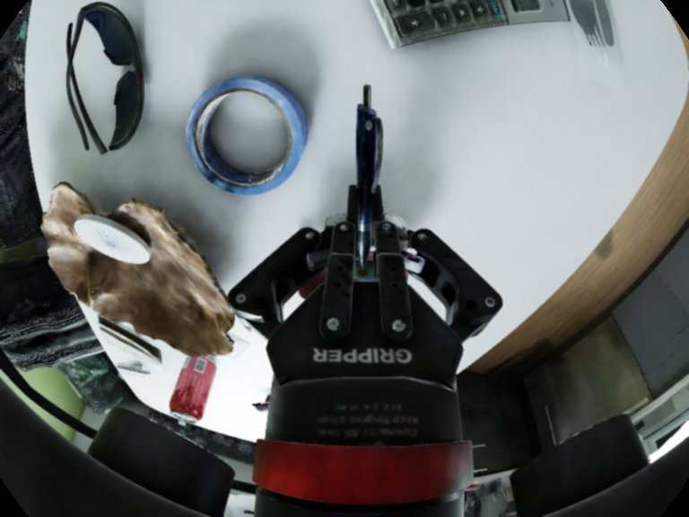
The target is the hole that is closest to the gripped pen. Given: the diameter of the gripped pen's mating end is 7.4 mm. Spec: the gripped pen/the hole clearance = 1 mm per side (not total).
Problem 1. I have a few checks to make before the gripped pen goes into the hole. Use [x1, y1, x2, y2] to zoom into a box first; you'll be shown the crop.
[310, 220, 410, 320]
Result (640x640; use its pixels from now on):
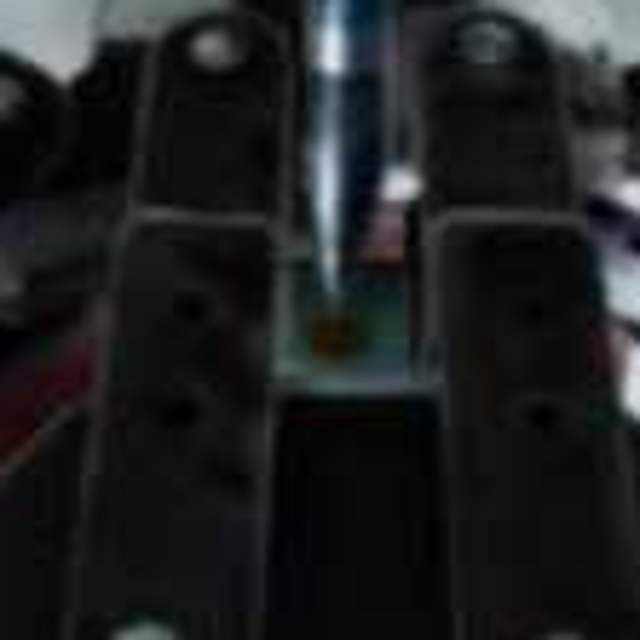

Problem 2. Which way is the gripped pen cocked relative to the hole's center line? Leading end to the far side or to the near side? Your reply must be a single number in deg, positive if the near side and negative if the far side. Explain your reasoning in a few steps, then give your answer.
If it were straight, the gripped pen would be seen about 48° from end-on
It's seen about 40° from end-on
Its back end leans 48 - 40 = 8° to the near side, so its leading end points to the far side
Answer: -8
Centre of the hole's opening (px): [338, 337]
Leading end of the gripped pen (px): [336, 310]
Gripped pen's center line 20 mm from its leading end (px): [340, 201]
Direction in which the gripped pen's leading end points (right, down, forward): [0.02, 0.67, 0.74]
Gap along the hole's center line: 4.7 mm
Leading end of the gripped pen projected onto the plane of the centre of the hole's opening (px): [334, 338]
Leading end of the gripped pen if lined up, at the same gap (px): [339, 310]
